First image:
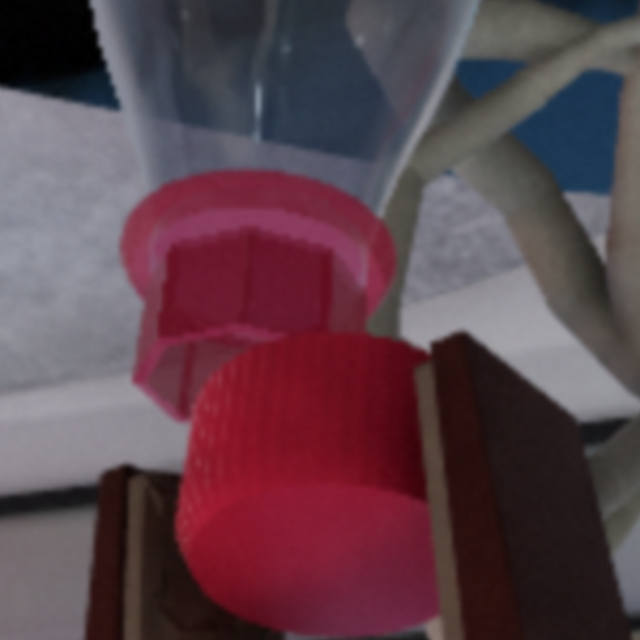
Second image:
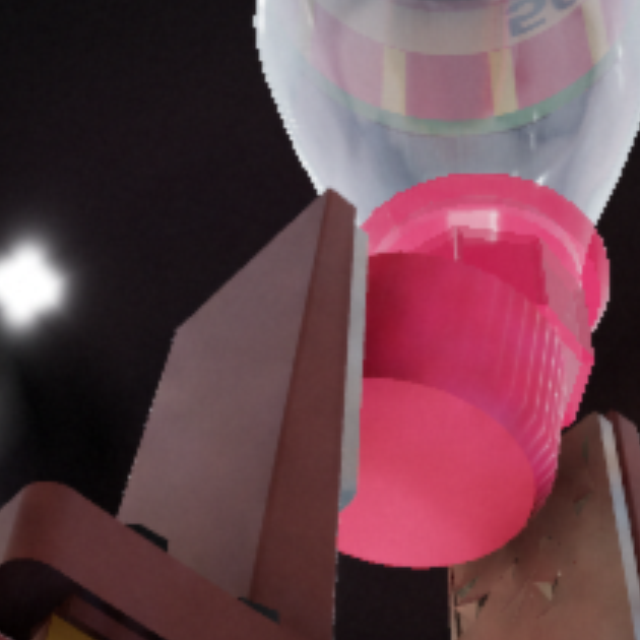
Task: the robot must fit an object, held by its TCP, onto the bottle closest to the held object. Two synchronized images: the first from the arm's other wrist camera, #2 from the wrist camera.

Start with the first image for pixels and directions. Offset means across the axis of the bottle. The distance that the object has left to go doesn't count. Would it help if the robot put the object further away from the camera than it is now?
Yes
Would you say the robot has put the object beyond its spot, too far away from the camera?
No
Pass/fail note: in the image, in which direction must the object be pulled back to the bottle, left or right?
Left
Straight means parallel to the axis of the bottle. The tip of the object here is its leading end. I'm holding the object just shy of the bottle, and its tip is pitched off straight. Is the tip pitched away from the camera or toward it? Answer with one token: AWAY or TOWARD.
AWAY
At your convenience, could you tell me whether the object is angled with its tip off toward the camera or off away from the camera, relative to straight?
Away
